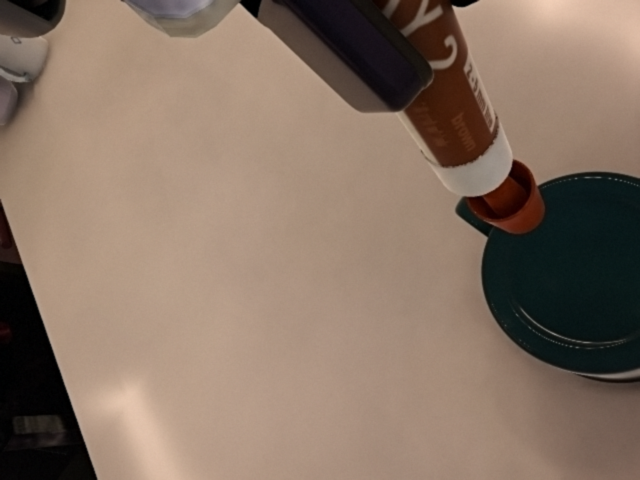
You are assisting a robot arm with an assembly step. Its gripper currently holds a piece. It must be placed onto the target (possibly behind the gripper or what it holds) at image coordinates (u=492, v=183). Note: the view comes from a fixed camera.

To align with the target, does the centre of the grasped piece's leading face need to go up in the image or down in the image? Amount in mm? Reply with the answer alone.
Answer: down, 0.1 mm
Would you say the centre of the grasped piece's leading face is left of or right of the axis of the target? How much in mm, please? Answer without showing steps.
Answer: left, 0.2 mm
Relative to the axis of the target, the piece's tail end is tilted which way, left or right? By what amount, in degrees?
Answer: right, 5°
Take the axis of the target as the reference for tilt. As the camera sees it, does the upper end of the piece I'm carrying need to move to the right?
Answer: No
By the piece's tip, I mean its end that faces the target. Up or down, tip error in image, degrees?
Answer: Down 6°
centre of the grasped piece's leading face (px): (475, 166)
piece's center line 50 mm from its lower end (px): (402, 29)
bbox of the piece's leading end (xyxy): [440, 134, 513, 198]
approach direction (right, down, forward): [0.58, 0.23, 0.78]
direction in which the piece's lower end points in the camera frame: [0.50, 0.33, 0.80]
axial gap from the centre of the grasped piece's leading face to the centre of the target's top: 13.4 mm
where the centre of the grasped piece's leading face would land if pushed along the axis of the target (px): (492, 183)
